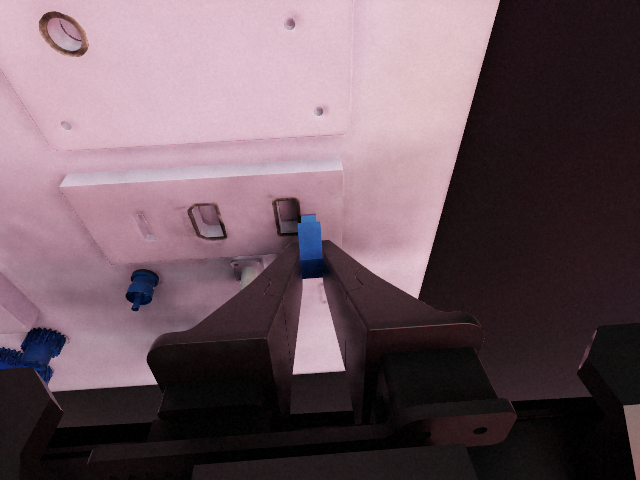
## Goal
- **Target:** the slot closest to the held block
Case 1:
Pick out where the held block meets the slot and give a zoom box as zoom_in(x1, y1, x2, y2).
zoom_in(240, 160, 390, 310)
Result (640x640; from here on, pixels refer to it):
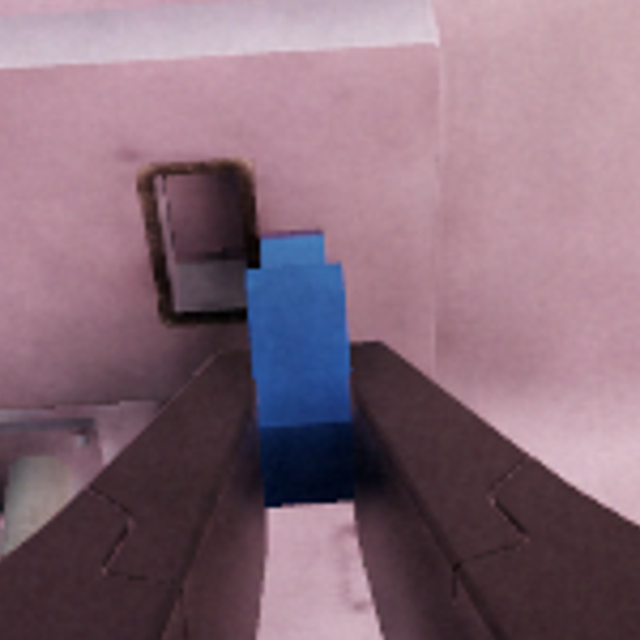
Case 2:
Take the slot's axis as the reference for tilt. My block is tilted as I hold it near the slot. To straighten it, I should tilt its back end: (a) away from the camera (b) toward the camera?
a
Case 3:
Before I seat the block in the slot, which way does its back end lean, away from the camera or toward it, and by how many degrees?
Toward the camera, by 11 degrees.
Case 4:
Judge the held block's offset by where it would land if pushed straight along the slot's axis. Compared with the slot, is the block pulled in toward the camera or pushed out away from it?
Pushed out
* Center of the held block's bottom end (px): (297, 304)
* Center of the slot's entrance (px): (204, 247)
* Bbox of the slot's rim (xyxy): [152, 170, 252, 317]
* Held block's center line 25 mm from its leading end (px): (307, 455)
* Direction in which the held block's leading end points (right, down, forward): [-0.06, -0.58, 0.81]
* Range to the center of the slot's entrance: 17.2 cm
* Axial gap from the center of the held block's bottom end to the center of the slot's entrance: 7.6 mm
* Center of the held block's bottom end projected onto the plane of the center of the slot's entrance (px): (294, 255)
